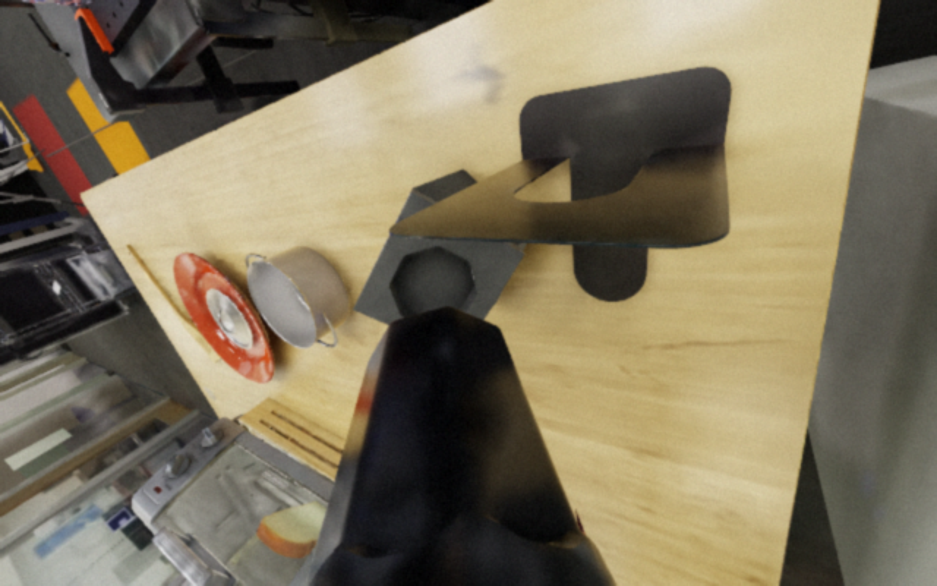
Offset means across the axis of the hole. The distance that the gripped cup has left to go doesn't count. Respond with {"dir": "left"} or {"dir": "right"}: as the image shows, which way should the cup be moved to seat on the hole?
{"dir": "left"}

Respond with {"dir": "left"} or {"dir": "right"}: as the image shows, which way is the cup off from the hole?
{"dir": "right"}

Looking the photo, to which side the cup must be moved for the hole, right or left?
Left

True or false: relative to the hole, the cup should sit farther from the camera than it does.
True

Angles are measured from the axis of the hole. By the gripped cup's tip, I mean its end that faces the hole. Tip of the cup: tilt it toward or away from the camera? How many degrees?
Away, 11°

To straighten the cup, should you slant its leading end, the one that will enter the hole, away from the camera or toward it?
away

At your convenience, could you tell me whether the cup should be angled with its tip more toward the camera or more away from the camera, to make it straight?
Away
